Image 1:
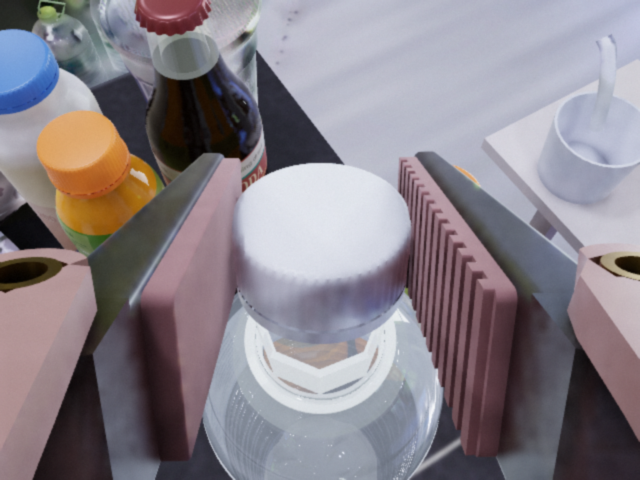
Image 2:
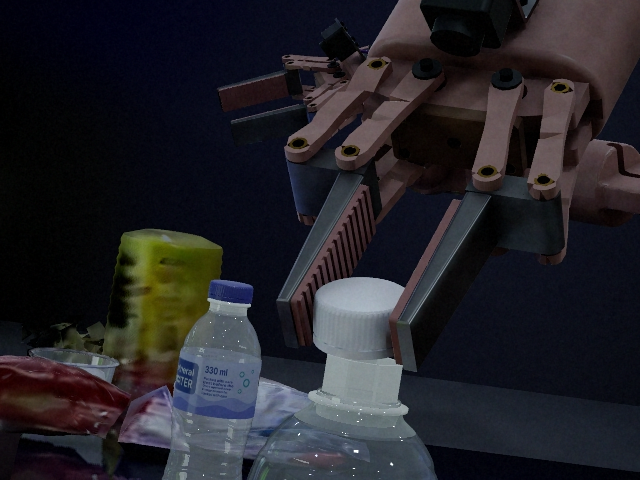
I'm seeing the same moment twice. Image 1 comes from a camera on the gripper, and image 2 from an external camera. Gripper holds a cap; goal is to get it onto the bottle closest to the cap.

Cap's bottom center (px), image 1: (320, 276)
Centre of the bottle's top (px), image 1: (320, 310)
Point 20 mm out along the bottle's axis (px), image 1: (319, 262)
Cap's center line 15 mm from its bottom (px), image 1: (321, 212)
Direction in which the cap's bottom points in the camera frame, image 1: [0.00, 0.73, 0.68]
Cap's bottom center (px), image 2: (362, 339)
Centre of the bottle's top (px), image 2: (365, 358)
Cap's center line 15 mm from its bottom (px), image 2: (363, 294)
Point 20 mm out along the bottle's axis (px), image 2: (375, 294)
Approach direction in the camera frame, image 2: [-0.15, 0.99, 0.07]
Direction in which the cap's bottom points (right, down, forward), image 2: [-0.01, 0.93, 0.36]
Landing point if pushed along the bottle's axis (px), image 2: (359, 358)
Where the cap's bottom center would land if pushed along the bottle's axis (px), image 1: (321, 289)
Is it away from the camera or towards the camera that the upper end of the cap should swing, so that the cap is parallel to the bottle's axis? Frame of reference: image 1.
Towards
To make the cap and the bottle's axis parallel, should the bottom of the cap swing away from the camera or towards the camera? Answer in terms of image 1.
Away
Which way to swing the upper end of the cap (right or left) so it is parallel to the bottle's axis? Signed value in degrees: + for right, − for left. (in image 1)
0
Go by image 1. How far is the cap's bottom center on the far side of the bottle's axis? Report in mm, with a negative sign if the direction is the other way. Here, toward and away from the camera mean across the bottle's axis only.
4.2
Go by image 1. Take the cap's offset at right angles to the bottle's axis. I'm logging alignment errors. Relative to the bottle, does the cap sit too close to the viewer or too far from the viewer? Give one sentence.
It sits too far from the viewer.
